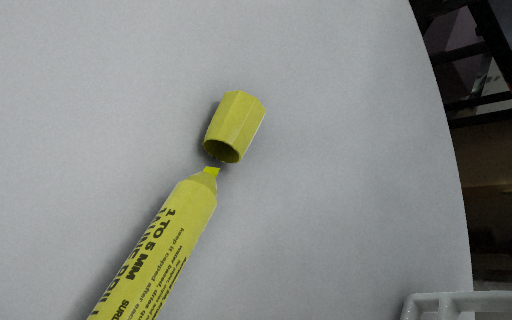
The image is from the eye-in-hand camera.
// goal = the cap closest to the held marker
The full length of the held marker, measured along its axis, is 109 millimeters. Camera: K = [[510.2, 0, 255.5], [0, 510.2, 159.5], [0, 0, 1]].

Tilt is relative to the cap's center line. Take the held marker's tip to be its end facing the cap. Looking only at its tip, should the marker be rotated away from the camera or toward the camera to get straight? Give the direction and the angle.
Toward the camera, 14°
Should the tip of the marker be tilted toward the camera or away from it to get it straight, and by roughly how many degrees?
Toward the camera, 14°
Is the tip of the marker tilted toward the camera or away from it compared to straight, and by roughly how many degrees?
Away from the camera, 14°
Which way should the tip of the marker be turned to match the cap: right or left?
Left
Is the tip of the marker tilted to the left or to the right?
The tip is tilted to the right.
